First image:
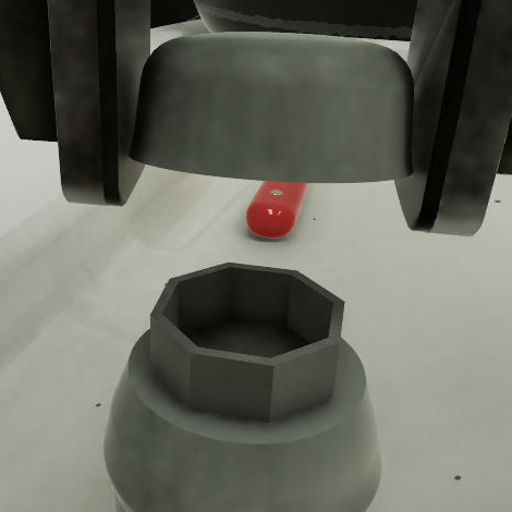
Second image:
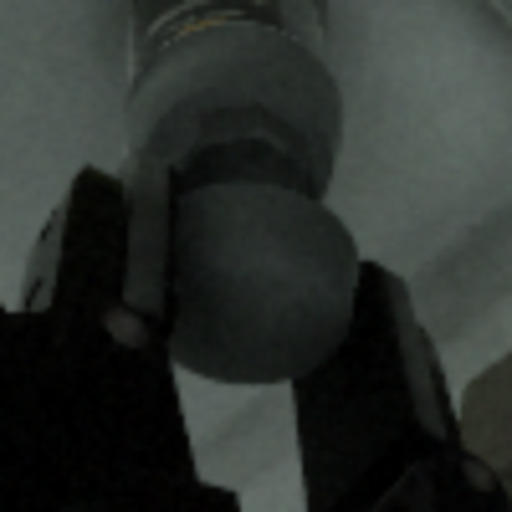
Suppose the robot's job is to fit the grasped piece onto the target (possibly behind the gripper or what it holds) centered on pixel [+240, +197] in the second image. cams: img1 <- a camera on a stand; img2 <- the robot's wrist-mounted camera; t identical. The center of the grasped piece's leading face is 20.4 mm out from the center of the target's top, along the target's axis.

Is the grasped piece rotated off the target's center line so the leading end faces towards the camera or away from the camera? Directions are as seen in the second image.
towards
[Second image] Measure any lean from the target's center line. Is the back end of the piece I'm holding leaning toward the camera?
No.
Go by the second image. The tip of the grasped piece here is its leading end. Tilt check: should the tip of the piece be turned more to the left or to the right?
left
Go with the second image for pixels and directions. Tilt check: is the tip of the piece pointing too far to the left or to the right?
right
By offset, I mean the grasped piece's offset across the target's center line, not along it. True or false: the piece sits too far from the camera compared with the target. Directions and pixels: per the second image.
False
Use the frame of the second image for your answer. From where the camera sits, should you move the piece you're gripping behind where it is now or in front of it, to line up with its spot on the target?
Behind
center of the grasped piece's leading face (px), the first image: [267, 159]
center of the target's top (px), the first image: [248, 308]
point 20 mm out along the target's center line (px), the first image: [258, 158]
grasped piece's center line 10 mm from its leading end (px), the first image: [275, 66]
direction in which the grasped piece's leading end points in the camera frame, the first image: [-0.04, 0.96, 0.29]
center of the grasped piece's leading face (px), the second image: [248, 264]
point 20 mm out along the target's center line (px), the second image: [249, 273]
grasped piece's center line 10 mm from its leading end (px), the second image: [243, 318]
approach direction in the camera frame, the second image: [-0.09, -0.56, 0.82]
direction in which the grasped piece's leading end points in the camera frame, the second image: [0.04, -0.70, 0.71]
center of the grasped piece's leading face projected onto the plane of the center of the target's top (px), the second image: [240, 187]
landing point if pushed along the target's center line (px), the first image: [256, 314]
